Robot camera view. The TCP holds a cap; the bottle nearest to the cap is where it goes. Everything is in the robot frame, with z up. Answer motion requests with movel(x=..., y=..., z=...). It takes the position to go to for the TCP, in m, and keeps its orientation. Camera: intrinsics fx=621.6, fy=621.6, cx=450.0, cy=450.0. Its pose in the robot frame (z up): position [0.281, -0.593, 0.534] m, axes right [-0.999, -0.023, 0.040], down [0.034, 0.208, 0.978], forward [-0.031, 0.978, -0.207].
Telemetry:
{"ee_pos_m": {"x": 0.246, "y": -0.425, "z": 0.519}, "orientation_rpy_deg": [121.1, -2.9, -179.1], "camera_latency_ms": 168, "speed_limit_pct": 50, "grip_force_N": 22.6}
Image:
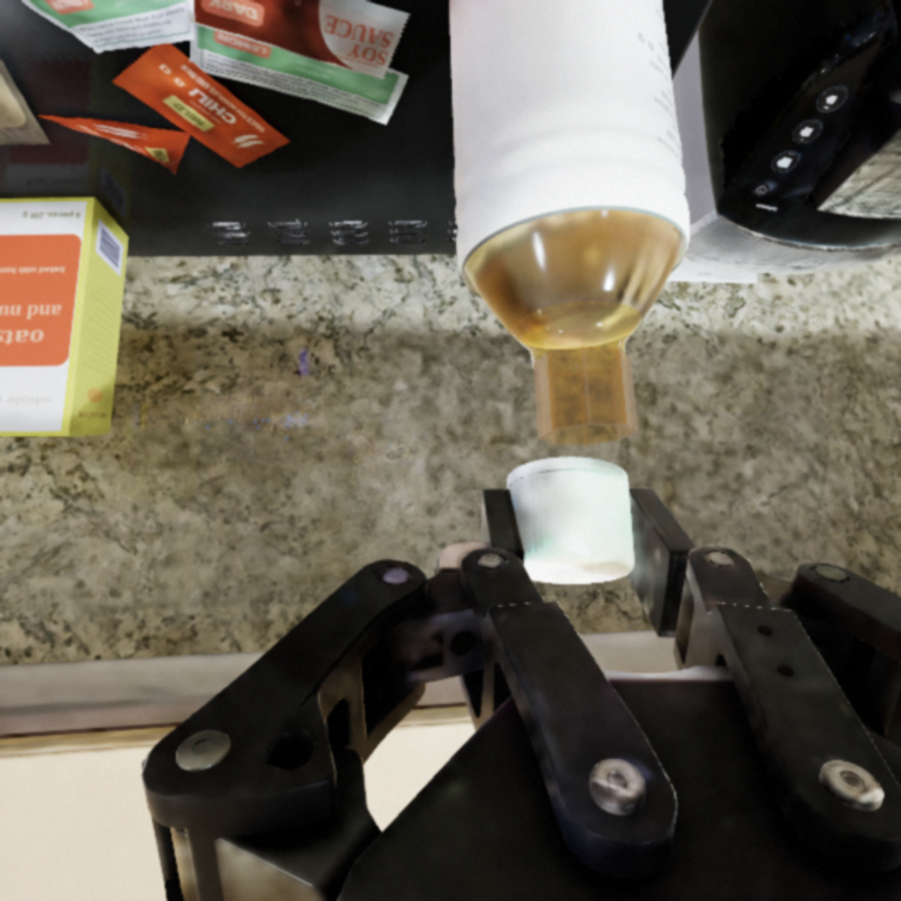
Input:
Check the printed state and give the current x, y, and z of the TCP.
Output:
{"x": 0.246, "y": -0.425, "z": 0.519}
